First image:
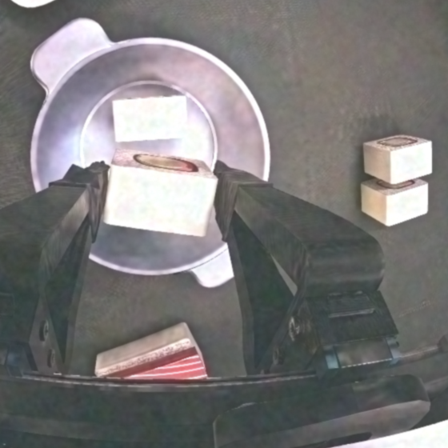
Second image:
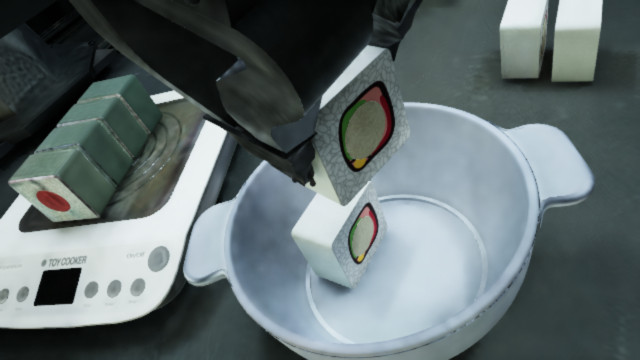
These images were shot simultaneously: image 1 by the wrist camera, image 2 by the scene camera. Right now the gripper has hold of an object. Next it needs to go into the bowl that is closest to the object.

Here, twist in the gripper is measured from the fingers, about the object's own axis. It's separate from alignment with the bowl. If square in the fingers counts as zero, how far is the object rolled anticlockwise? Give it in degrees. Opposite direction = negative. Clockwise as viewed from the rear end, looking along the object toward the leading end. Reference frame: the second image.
-7

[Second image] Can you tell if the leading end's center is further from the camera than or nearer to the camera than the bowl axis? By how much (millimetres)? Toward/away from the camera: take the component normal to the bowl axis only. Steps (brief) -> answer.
Leading end at (356,161), bowl at (365,199)
Gap along the axis ≈ 21.4 mm
Pushed straight in, it lands at (370,200)
Its miss has a component of 2.6 px nearer to the camera
Scale that way ≈ 1.92 px/mm
Offset = 2.6 / 1.92 = 1.4 mm
=> 1.4 mm nearer
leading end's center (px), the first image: (156,178)
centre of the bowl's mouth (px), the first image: (153,163)
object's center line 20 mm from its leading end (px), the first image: (159,190)
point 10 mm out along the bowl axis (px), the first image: (154,167)
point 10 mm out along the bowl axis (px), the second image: (358,181)
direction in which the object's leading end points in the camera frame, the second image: [0.31, 0.66, 0.68]
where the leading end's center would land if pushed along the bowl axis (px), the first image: (153,167)

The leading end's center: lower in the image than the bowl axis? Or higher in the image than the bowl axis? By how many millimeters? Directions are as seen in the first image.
2.2 mm lower

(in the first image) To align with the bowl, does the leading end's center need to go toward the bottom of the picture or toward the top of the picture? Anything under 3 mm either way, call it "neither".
neither
